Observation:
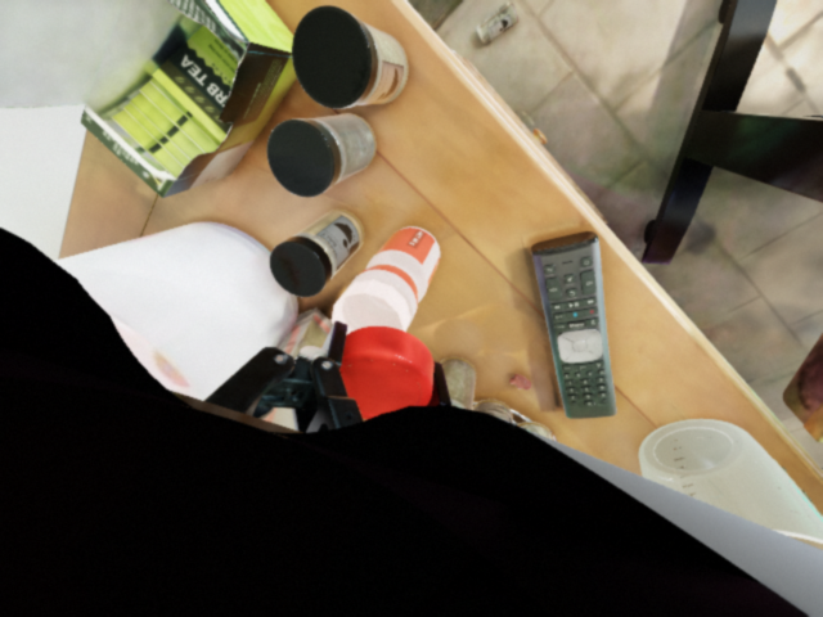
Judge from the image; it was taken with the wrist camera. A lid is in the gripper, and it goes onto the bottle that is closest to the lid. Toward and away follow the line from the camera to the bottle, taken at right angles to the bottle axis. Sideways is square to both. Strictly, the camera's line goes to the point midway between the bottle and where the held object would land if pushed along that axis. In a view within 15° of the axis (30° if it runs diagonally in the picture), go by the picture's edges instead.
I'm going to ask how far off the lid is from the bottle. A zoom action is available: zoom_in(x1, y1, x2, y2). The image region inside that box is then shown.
zoom_in(250, 180, 520, 450)
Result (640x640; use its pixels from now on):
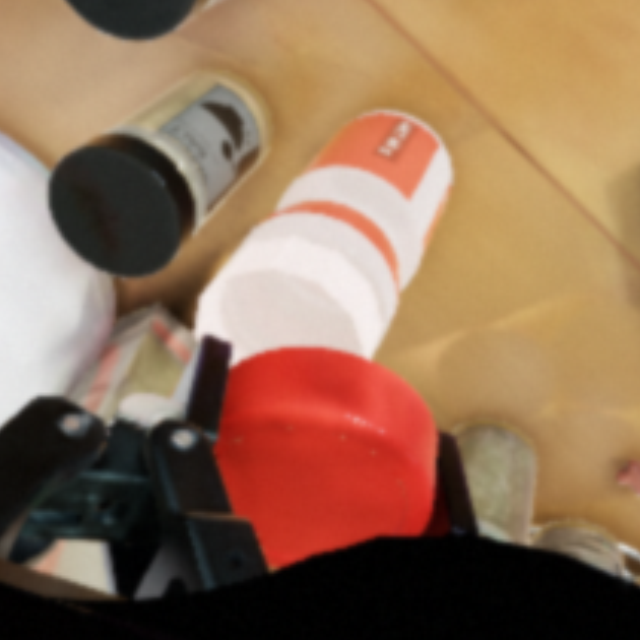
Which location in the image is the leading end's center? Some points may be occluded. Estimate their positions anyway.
[318, 435]
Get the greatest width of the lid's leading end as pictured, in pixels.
237 px
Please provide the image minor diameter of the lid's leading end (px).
164 px
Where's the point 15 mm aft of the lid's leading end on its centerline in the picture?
[309, 485]
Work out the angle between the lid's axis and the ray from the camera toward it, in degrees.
47°
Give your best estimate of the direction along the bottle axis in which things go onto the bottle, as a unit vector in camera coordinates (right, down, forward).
[0.22, -0.51, 0.83]
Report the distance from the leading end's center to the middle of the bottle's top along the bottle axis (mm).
30.5 mm
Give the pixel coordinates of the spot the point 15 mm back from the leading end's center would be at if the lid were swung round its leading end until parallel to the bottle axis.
[299, 479]
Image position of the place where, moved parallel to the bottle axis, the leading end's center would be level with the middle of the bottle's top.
[351, 361]
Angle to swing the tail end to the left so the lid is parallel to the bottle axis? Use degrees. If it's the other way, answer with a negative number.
10
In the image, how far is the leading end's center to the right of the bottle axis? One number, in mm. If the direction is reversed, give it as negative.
18.8
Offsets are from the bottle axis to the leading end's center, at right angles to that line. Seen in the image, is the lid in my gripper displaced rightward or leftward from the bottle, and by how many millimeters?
Rightward, 18.8 mm
